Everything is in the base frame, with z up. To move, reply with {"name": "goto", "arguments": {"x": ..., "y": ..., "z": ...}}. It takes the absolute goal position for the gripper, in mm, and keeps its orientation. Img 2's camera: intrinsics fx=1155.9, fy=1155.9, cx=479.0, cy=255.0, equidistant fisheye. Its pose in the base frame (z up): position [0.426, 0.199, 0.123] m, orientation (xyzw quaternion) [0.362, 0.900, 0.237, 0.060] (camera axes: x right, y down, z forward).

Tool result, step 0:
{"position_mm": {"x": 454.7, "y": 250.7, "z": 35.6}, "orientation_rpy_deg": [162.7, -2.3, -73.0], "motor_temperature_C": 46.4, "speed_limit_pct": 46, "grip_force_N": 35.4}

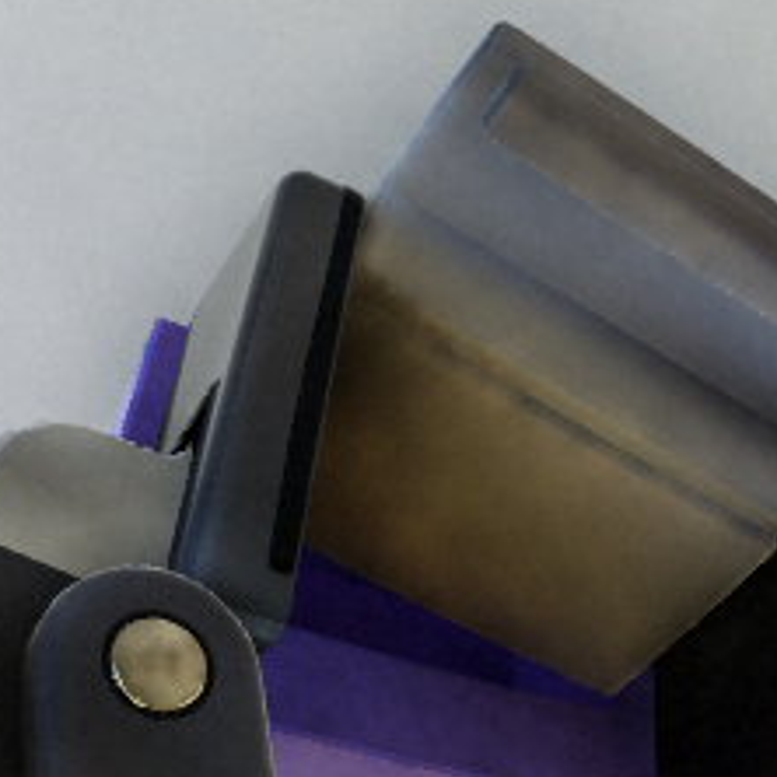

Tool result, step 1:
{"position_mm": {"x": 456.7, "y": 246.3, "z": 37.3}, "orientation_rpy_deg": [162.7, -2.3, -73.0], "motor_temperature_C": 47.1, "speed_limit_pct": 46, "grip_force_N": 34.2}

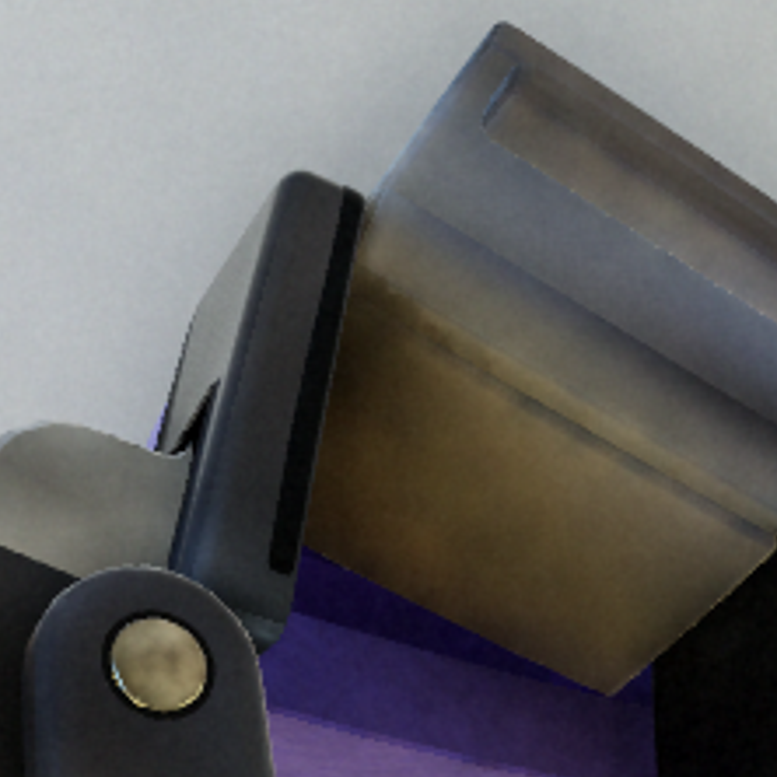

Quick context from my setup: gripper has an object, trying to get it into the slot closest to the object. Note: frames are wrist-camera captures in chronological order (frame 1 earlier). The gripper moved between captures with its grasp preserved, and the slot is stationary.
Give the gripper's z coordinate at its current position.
37.3
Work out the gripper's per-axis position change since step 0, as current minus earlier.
{"x": 2.0, "y": -4.4, "z": 1.7}
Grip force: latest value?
34.2 N
